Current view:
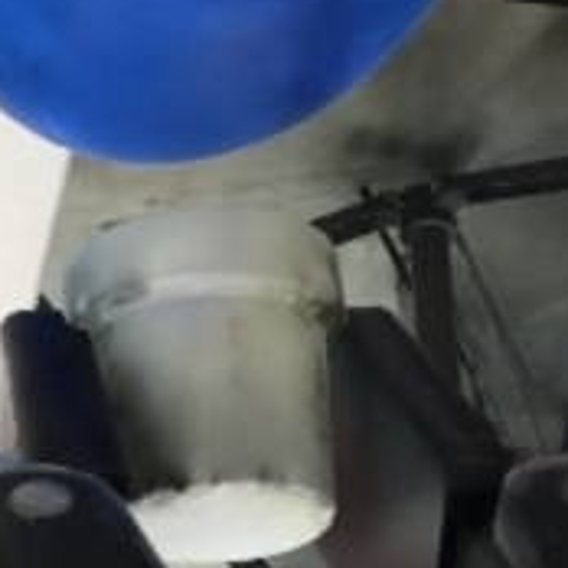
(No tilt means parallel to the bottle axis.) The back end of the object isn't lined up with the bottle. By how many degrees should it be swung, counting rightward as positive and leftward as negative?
-5°

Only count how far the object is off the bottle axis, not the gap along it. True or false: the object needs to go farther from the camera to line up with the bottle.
False

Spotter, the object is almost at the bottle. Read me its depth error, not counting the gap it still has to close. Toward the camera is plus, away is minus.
-4.9 mm

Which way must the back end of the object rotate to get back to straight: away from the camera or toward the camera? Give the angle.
Toward the camera, 6°

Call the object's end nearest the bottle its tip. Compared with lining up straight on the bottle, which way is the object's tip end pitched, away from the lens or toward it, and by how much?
Toward the lens, 6°

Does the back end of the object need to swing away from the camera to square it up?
No
